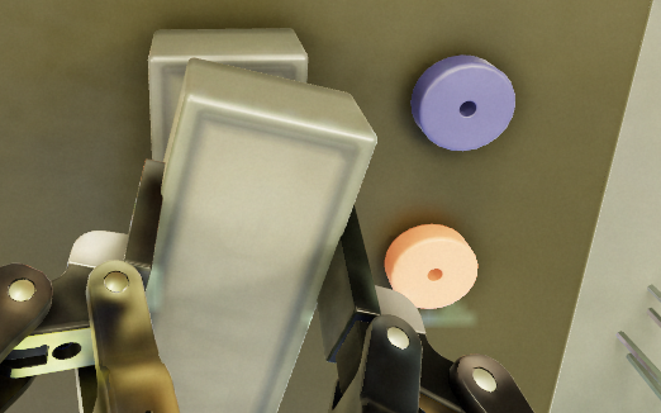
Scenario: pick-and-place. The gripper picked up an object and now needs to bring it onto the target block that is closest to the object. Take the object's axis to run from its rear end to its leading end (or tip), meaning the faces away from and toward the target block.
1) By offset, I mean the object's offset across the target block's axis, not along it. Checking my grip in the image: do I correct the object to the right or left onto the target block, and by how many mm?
Right, 2.9 mm
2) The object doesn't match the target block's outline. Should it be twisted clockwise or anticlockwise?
anticlockwise
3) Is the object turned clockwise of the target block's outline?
Yes.
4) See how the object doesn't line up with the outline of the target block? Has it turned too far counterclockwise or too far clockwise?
clockwise
